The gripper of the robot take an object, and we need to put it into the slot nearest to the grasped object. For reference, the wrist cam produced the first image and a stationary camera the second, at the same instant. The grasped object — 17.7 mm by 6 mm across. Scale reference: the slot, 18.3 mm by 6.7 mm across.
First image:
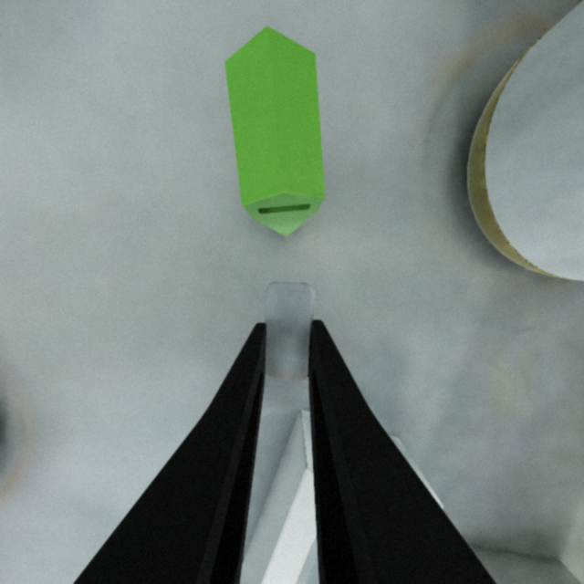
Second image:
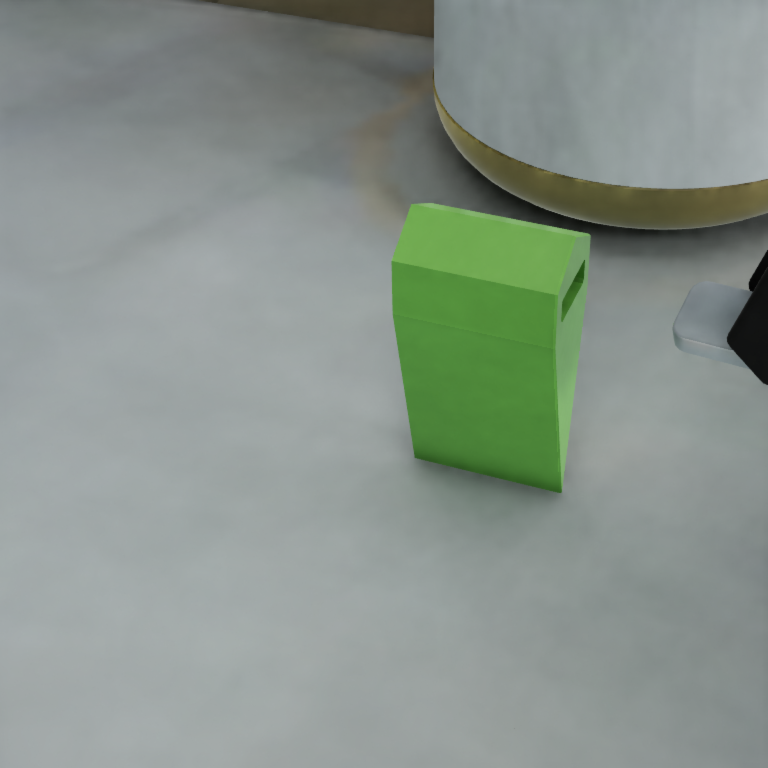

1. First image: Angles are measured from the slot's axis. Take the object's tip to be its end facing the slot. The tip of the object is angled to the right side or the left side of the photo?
It is angled to the right side.
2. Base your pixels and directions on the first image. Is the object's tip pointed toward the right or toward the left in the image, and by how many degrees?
Toward the right, 7.7°
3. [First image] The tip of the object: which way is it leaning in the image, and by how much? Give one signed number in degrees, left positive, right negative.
-7.7°
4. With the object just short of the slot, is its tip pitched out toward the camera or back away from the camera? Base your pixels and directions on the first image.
Back away from the camera
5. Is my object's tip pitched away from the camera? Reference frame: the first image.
Yes.
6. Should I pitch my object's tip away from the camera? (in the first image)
No.
